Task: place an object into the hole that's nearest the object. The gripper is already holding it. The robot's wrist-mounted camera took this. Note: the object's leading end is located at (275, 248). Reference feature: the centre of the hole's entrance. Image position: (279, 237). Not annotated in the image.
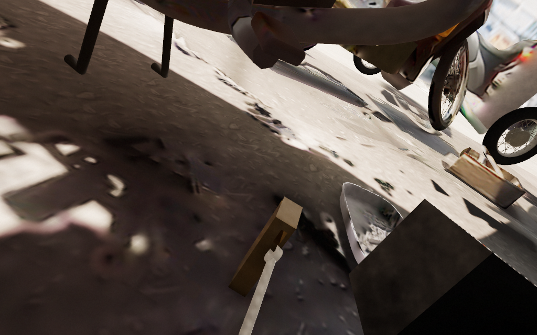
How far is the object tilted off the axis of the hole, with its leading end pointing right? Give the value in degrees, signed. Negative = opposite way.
-0.1
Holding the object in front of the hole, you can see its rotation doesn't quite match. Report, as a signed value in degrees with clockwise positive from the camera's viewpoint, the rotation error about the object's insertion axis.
+22.6 degrees
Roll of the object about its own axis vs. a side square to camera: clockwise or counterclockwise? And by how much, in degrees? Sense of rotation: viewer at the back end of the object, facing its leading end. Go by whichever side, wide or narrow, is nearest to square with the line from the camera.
clockwise, 35.0°
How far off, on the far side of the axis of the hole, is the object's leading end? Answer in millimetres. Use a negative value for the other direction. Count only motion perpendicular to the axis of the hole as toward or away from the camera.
6.3
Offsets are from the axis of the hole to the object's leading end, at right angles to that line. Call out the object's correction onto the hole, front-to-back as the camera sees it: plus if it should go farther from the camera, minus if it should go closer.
-6.3 mm
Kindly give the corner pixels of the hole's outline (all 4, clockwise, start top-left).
(281, 229), (287, 233), (278, 245), (272, 241)
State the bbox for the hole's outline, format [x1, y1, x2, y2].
[272, 229, 287, 245]
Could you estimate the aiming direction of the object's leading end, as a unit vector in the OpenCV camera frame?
[0.26, -0.39, 0.88]
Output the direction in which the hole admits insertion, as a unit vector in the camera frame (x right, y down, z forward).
[0.26, -0.40, 0.88]
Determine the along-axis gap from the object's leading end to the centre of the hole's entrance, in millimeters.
7.2 mm
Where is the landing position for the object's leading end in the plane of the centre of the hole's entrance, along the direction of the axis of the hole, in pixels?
(277, 243)
